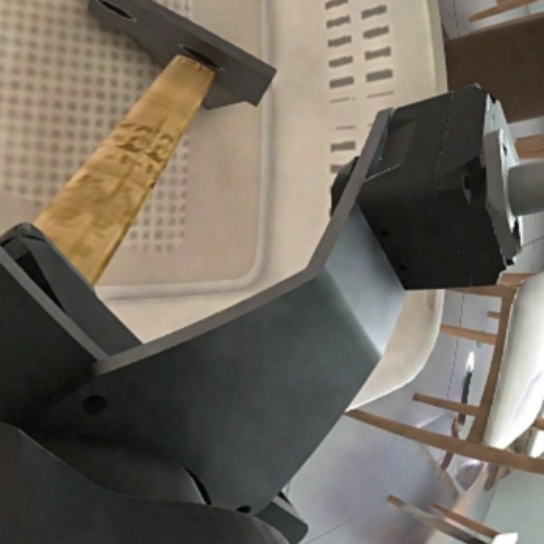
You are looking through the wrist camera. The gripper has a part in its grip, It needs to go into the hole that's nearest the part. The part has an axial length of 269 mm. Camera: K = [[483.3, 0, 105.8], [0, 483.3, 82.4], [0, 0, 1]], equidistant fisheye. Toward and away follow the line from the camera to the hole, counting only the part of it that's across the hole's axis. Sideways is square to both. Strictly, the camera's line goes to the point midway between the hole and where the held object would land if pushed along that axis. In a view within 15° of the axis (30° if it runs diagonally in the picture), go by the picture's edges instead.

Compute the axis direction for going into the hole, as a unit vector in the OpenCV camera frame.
[0.53, -0.45, 0.72]
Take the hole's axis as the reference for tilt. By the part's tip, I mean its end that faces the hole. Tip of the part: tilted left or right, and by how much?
Left by 3°
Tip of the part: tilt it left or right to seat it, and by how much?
Right by 3°
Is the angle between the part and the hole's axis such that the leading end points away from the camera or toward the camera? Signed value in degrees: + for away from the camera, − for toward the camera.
11
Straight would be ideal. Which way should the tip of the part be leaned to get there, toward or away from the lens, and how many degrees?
Toward the lens, 11°
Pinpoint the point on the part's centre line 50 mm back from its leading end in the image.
[179, 88]
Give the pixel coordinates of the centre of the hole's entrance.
[201, 57]
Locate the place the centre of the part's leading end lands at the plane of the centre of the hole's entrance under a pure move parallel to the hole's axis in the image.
[199, 60]
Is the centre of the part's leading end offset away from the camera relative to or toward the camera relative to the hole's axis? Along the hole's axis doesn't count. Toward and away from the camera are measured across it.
away
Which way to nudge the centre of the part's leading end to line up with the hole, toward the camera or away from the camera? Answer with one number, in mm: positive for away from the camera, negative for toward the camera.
-4
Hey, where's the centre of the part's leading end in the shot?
[196, 63]
